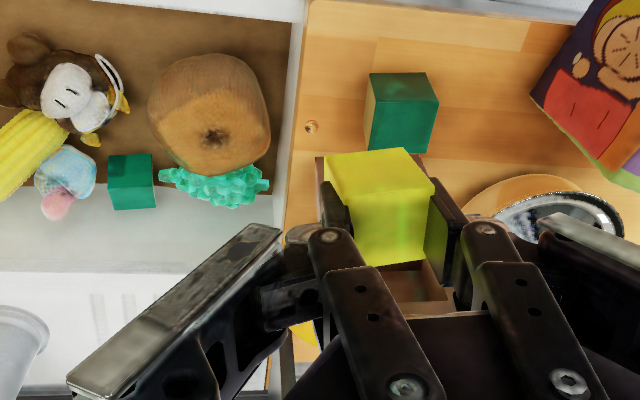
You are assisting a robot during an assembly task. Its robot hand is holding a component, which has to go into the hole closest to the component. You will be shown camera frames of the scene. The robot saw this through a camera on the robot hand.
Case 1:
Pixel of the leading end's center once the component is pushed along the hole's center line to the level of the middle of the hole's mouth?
(370, 267)
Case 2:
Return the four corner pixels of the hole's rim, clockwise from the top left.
(342, 242), (426, 239), (448, 300), (351, 304)
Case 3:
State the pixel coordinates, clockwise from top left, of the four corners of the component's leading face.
(324, 223), (397, 213), (426, 259), (343, 272)
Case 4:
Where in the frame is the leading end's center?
(372, 240)
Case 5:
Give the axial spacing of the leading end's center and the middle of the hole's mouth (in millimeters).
13 mm
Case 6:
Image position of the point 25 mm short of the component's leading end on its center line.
(375, 181)
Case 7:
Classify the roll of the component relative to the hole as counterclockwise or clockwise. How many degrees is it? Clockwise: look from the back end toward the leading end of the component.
Counterclockwise, 9°
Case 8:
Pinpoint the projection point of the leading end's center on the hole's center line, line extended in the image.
(394, 242)
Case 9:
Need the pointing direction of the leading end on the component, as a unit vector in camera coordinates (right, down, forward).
[0.02, 0.84, 0.54]
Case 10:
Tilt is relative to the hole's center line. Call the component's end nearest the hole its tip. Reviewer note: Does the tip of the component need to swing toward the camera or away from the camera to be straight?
The tip needs to swing 2° away from the camera.
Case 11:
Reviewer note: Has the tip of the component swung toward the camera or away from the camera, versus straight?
The tip has swung 2° toward the camera.
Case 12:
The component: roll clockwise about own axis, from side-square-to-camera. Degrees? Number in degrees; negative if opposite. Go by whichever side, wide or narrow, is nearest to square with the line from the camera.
-19
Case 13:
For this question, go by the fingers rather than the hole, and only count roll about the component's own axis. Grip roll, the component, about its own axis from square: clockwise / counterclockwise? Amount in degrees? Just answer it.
Counterclockwise, 9°
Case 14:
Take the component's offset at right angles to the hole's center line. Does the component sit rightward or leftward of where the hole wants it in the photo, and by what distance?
Leftward, 8 mm
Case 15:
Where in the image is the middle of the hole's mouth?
(391, 269)
